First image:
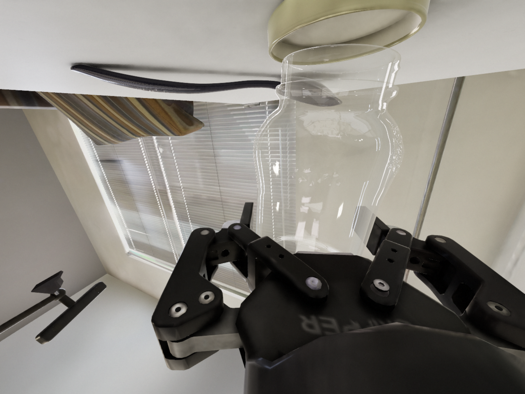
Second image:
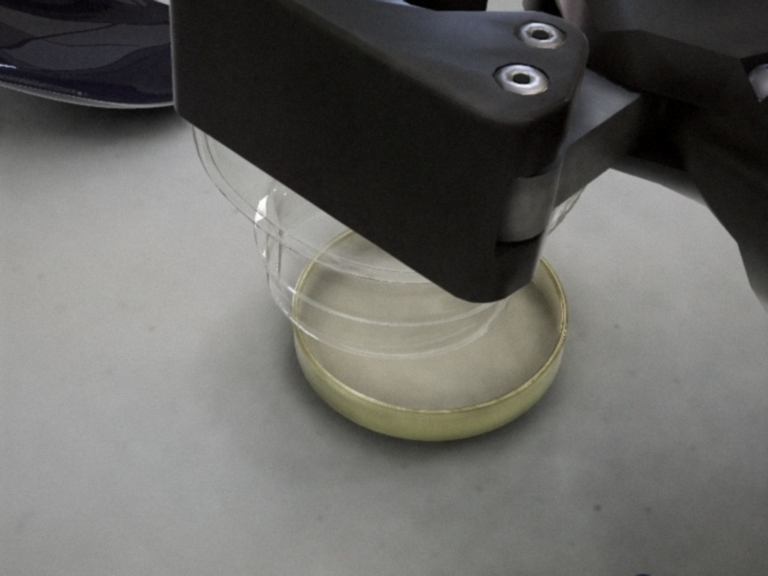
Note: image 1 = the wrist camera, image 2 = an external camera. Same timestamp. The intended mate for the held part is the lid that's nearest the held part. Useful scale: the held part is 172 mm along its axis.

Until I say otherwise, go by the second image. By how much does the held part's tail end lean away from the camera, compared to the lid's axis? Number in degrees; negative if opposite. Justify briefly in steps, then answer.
If it were straight, the held part would be seen about 44° from end-on
It's seen about 50° from end-on
Its tail end leans 50 - 44 = 6° farther from the camera, so its leading end points closer to the camera
Final answer: 6

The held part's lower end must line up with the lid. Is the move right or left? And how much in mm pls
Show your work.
Leading end at (389,275), lid at (429,304)
Gap along the axis ≈ 4.1 mm
Pushed straight in, it lands at (389,287)
Its miss has a component of 40.5 px left
Scale that way ≈ 4.16 px/mm
Offset = 40.5 / 4.16 = 9.7 mm
Final answer: 9.7 mm right

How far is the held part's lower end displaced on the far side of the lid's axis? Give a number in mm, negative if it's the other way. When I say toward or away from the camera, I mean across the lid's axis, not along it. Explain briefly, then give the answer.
The second image: leading end at (389,275), lid at (429,304)
The first image: leading end at (336,61), lid at (336,45)
Let g be the gap along the axis, d the offset away from the second image's camera, and s the offset to the right in the second image
s ≈ -9.7 mm
In the second image it looks 6.4 mm out along the axis: 0.68 g + 0.74 d + 0.02 s = 6.4
In the first image it looks 6.7 mm out along the axis: 0.97 g + 0.13 d - 0.21 s = 6.7
Solving: g = 4.1 mm, d = 5.1 mm
Final answer: 5.1

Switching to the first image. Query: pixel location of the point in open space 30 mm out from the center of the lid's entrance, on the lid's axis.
(332,114)

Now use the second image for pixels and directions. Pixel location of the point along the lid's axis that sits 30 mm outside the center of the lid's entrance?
(433,211)

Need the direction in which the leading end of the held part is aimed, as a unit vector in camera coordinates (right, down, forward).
[-0.07, 0.75, 0.66]

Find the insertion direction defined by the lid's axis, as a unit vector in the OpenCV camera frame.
[0.00, 0.69, 0.73]

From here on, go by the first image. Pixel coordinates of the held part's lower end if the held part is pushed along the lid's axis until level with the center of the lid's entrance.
(337,52)
